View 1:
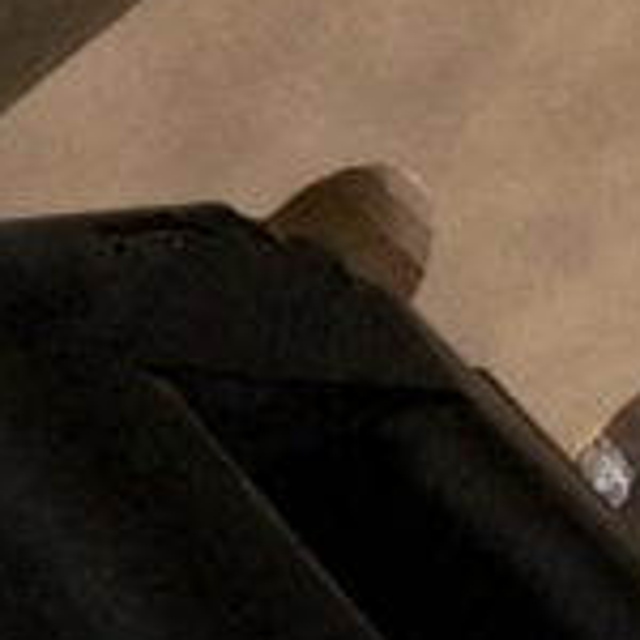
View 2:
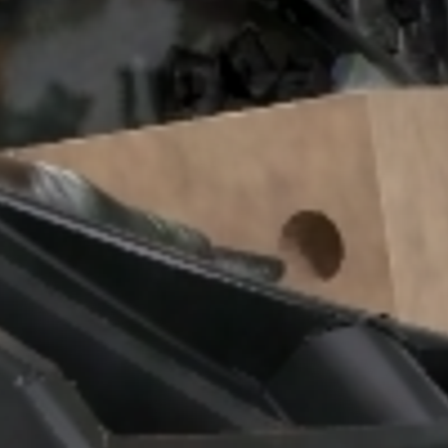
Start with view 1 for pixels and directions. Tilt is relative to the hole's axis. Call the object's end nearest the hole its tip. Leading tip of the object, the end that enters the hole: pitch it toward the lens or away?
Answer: Away

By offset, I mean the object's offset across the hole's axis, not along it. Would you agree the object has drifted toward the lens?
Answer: Yes

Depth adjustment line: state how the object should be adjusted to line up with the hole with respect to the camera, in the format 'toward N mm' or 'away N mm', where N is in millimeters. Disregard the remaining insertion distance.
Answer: away 2.4 mm

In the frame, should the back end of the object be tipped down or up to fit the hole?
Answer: up

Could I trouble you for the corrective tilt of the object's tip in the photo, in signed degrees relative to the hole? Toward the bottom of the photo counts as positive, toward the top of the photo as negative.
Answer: +4°

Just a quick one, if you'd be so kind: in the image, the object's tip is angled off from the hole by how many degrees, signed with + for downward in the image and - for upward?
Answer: -4°
